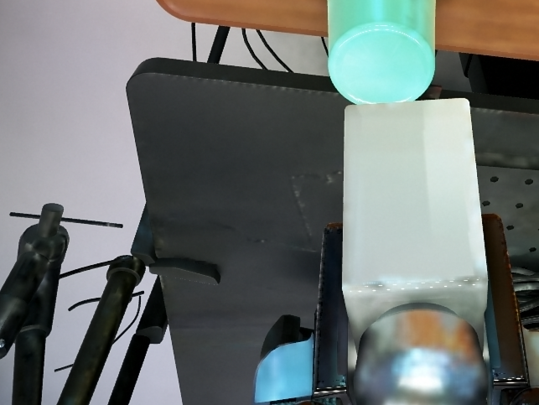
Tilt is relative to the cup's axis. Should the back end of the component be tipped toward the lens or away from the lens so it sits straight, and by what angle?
Away from the lens, 3°
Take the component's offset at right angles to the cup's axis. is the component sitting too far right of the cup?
yes
